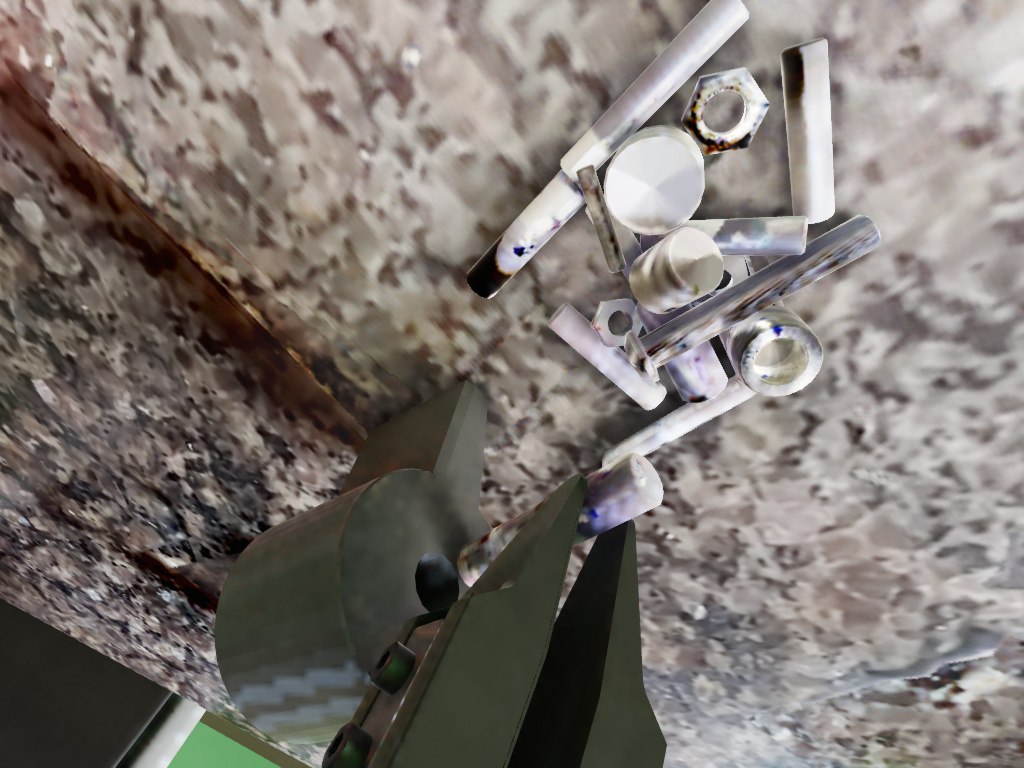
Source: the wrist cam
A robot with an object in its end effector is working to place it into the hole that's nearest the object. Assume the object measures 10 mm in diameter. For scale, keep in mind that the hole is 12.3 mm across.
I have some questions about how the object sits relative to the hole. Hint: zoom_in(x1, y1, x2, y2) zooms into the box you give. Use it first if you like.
zoom_in(380, 490, 550, 660)
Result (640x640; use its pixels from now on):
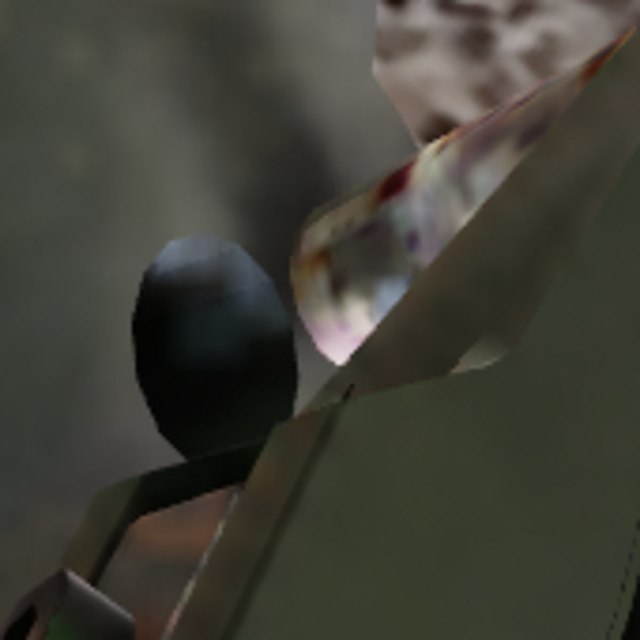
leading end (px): [351, 294]
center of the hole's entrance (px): [218, 352]
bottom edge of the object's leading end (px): [383, 383]
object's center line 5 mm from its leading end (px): [411, 262]
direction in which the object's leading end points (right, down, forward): [-0.69, 0.51, 0.52]
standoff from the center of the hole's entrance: 1.6 mm
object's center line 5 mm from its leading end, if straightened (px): [420, 272]
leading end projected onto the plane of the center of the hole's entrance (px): [329, 301]

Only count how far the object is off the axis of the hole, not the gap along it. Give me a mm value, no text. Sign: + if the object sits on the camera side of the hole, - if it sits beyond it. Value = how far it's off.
-9.7

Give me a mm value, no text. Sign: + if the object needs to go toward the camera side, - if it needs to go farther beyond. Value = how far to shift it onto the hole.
9.7

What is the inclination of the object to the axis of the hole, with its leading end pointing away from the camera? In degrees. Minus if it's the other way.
5.7

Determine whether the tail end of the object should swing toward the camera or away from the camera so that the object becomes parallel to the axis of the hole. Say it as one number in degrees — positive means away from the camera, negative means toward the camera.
5.7

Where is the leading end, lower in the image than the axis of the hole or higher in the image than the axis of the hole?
higher

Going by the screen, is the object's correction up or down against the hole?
The correction is down on the screen.
